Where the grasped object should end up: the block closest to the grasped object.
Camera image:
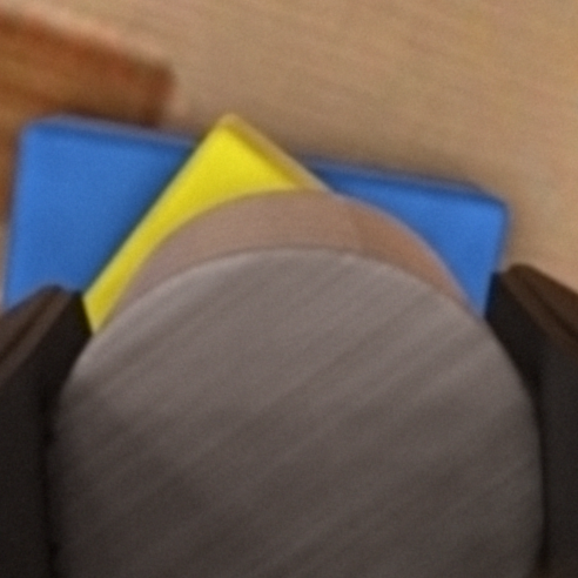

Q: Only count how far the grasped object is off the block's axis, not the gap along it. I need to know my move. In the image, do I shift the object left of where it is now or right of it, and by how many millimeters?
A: Left of it, 3.7 mm
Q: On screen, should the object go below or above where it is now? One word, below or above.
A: below
